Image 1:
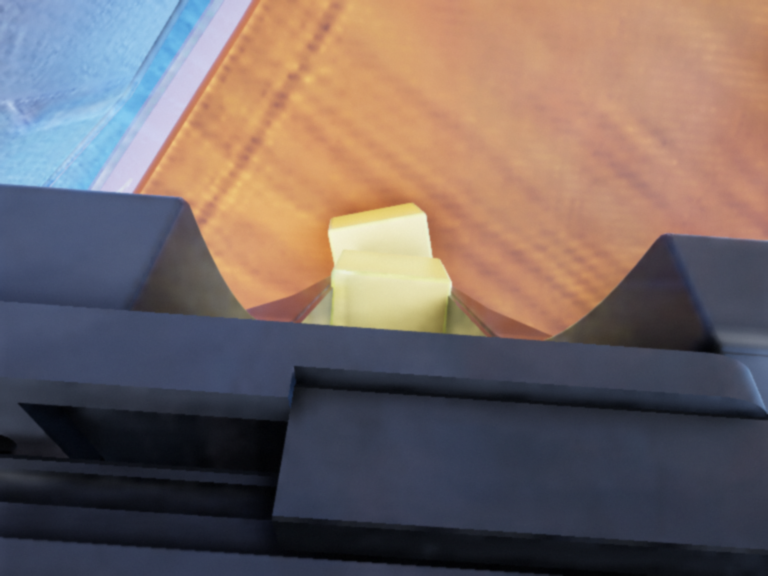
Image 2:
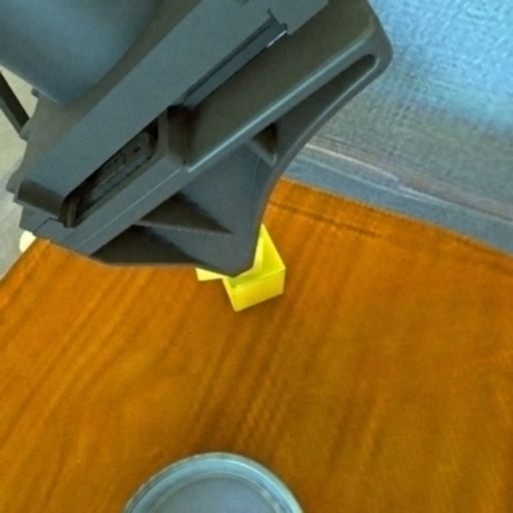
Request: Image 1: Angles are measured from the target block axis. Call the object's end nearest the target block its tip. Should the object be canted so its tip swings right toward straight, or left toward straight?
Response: Left

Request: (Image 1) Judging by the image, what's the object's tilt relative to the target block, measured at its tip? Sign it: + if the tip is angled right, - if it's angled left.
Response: 4.2°

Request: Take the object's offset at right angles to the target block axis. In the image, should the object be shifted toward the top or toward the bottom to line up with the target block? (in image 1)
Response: Toward the top

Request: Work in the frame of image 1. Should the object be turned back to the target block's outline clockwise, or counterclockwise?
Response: counterclockwise

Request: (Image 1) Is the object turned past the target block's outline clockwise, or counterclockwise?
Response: clockwise

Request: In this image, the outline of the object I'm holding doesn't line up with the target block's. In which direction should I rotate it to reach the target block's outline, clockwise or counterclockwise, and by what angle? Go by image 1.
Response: Counterclockwise, 14.9°.
